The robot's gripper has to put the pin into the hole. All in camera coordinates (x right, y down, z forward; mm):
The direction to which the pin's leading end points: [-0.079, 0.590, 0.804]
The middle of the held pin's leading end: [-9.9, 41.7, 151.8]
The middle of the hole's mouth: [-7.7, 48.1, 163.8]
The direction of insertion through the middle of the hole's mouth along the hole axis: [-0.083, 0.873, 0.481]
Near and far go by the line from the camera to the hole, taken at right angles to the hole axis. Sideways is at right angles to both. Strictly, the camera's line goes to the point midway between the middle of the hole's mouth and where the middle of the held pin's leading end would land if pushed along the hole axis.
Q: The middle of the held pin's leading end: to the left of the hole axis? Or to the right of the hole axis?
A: left
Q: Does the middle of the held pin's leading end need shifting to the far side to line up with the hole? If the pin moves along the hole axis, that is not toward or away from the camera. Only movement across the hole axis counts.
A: yes
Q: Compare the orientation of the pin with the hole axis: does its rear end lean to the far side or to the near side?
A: near side
